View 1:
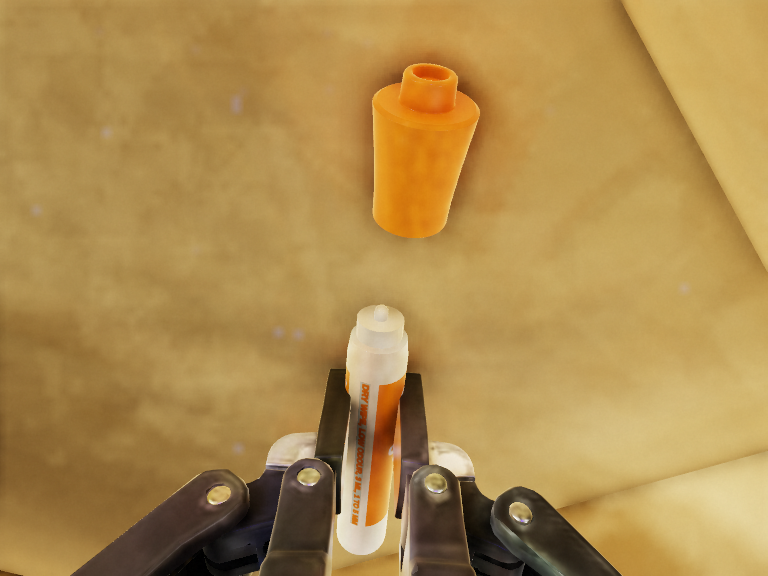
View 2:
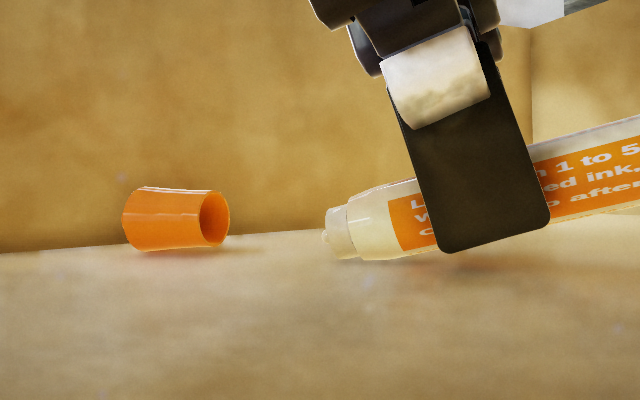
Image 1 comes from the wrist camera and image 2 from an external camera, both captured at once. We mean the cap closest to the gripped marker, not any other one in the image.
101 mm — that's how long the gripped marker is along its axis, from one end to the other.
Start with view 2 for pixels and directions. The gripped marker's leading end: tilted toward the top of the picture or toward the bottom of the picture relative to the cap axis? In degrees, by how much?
13 deg down
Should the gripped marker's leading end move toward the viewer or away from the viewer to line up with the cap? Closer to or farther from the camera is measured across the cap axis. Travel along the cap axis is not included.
Away
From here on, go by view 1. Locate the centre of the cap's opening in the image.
(409, 214)
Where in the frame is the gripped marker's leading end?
(382, 305)
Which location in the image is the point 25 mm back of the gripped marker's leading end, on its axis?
(375, 377)
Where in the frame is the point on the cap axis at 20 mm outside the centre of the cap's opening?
(399, 283)
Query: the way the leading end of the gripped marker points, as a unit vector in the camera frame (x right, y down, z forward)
[0.08, -0.85, -0.52]
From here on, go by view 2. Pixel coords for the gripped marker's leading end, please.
(322, 237)
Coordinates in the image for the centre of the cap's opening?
(214, 218)
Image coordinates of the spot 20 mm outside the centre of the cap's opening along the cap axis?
(280, 218)
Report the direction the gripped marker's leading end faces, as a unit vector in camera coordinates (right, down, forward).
[-0.90, 0.25, 0.37]
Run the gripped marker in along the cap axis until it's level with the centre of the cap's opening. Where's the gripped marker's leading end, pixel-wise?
(208, 236)
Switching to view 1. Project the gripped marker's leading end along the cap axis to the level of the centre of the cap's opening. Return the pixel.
(395, 200)
